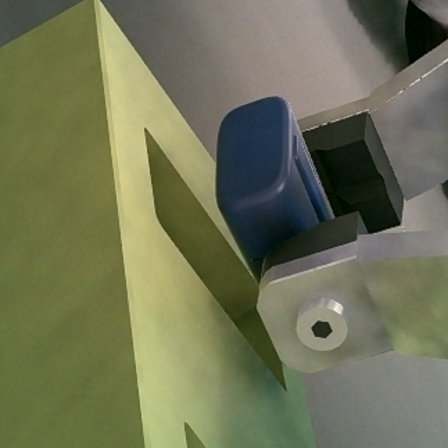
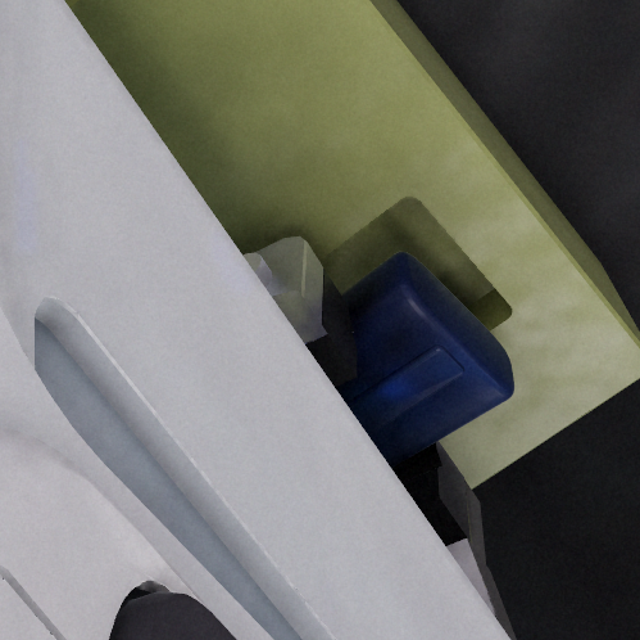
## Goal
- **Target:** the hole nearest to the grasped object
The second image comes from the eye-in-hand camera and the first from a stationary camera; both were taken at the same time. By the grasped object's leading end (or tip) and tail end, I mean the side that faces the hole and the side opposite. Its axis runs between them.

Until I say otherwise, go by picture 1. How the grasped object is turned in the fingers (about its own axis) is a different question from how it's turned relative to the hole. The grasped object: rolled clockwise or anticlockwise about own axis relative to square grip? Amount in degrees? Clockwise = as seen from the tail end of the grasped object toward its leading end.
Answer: anticlockwise, 13°
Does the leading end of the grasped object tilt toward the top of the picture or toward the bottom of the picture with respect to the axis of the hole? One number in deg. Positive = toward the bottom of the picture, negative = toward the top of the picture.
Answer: -13
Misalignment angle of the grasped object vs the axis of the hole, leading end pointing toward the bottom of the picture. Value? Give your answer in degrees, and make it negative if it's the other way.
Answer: -13
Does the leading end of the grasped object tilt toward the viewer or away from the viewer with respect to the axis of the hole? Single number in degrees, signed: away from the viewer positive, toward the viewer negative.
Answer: 3
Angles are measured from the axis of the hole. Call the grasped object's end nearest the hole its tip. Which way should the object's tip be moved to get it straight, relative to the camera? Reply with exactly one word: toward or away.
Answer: toward
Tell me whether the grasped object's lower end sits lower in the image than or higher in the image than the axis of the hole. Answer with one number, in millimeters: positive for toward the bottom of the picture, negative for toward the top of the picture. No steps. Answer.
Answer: 0.2
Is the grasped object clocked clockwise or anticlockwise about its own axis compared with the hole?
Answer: anticlockwise
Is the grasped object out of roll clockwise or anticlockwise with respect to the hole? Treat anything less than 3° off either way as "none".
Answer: anticlockwise
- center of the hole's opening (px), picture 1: x=215, y=260
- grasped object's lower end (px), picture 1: x=252, y=242
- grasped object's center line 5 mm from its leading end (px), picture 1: x=281, y=235
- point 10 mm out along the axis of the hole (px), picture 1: x=268, y=232
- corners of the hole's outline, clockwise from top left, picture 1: x=143, y=123, x=269, y=298, x=288, y=398, x=156, y=219
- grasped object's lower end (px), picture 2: x=360, y=363
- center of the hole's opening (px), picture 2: x=353, y=334
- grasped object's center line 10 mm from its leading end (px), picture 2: x=357, y=404
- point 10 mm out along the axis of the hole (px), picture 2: x=365, y=374
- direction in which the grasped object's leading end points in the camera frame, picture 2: [0.03, -0.60, 0.80]
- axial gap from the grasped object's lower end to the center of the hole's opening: 6.9 mm
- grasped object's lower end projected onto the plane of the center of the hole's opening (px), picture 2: x=351, y=335
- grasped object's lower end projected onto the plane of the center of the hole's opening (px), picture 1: x=216, y=262
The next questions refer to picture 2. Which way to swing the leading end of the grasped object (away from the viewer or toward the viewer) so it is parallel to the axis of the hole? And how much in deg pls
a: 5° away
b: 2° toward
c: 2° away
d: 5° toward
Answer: d
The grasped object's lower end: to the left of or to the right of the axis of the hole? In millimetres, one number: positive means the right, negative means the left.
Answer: -0.3
